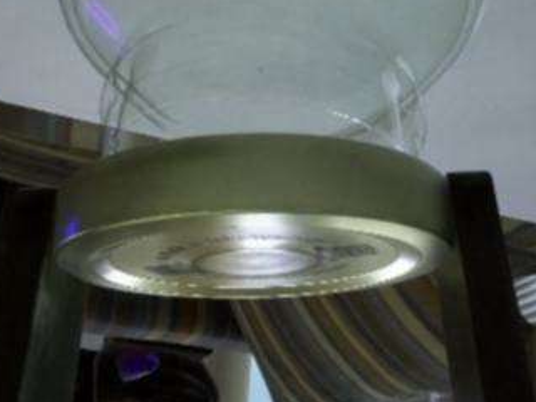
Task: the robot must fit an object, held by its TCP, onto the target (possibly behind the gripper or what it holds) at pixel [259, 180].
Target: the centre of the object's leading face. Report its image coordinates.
(254, 205)
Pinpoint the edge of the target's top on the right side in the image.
(415, 192)
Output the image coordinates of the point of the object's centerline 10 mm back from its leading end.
(255, 263)
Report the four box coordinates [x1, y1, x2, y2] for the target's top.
[100, 93, 417, 238]
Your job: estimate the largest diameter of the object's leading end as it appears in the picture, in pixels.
388 px
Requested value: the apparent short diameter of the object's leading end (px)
118 px
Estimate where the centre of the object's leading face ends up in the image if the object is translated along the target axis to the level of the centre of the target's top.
(257, 174)
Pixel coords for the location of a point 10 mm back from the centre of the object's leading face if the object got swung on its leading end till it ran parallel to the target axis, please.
(250, 260)
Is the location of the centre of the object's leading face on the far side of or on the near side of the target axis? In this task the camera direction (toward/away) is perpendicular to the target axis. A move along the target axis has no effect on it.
near side
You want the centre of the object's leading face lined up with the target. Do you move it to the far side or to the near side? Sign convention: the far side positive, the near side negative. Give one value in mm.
2.6
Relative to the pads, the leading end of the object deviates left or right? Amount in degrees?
0°
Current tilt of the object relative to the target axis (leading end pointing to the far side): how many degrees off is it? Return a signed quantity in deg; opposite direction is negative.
-7
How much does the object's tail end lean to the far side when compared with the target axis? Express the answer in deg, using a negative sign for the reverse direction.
7
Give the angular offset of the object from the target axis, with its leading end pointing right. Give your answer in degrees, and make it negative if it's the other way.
-5
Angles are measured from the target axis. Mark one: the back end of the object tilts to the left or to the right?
right
